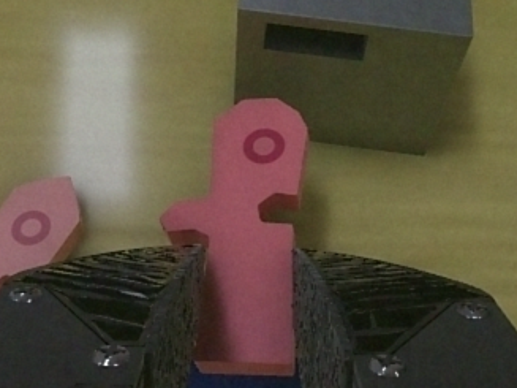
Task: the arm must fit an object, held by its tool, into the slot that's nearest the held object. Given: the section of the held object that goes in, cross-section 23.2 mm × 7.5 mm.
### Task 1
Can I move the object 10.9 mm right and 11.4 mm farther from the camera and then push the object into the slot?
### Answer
Not yet. That move goes the wrong way. Tilt the object's rear end 3° left, pivoting on its leading end. Twist it 9° clockwise, as seen from its rear end. Shift the object 10.9 mm right and 11.4 mm closer to the camera. Then push it straight in.

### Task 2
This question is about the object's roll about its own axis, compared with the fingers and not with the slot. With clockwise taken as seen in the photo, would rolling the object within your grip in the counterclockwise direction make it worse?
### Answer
Yes

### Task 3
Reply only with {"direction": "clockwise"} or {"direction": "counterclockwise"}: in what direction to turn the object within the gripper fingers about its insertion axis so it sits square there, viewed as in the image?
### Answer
{"direction": "clockwise"}
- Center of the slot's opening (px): (314, 42)
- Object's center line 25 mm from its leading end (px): (256, 193)
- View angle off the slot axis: 48°
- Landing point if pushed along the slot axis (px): (268, 66)
